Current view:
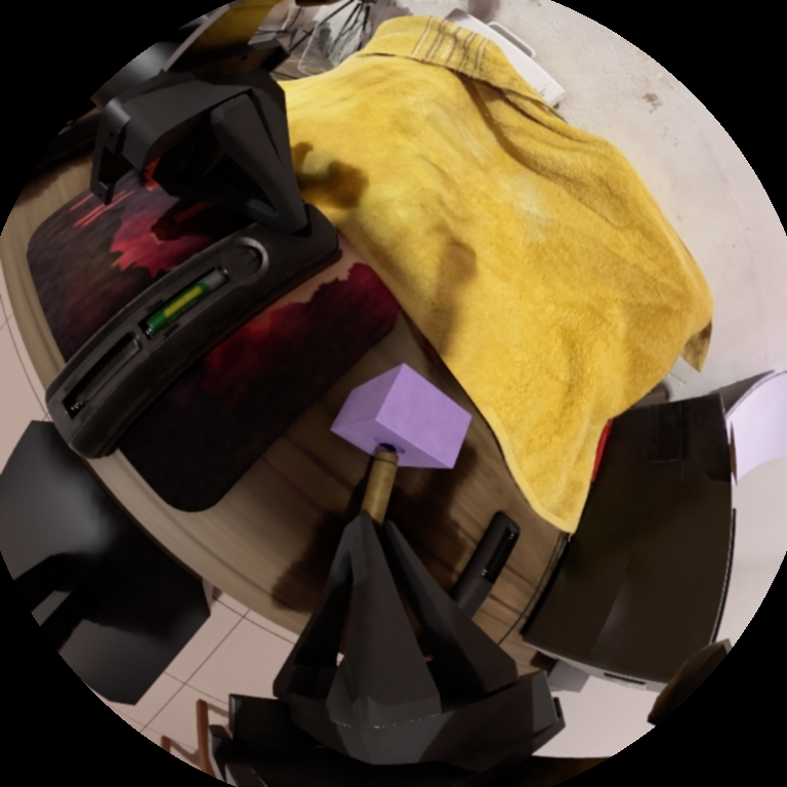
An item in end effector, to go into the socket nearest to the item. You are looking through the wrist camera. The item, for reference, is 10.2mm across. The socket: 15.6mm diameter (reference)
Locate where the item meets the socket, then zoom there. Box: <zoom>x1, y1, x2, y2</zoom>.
<zoom>350, 400, 480, 530</zoom>
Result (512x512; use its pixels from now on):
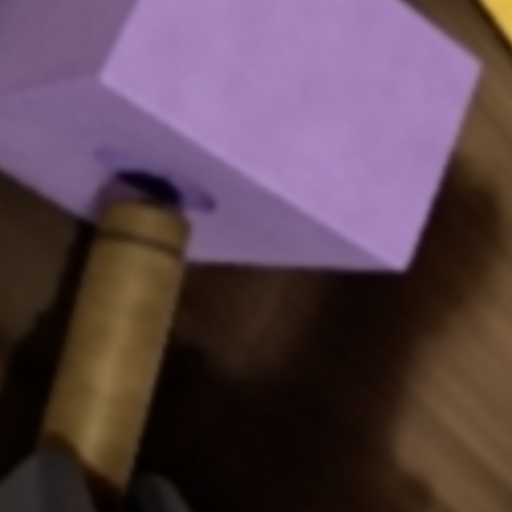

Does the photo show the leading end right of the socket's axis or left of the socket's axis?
right

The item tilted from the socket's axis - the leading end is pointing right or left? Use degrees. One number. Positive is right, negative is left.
-10.3

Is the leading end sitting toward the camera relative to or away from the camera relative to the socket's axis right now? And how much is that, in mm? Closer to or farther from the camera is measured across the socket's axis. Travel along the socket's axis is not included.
5 mm toward

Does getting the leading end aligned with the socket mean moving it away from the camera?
yes
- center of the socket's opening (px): (155, 180)
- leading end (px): (151, 203)
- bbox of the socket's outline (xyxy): [94, 147, 217, 211]
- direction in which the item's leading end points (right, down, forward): [0.24, -0.88, 0.41]
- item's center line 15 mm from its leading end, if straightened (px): (93, 323)
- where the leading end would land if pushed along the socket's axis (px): (165, 173)
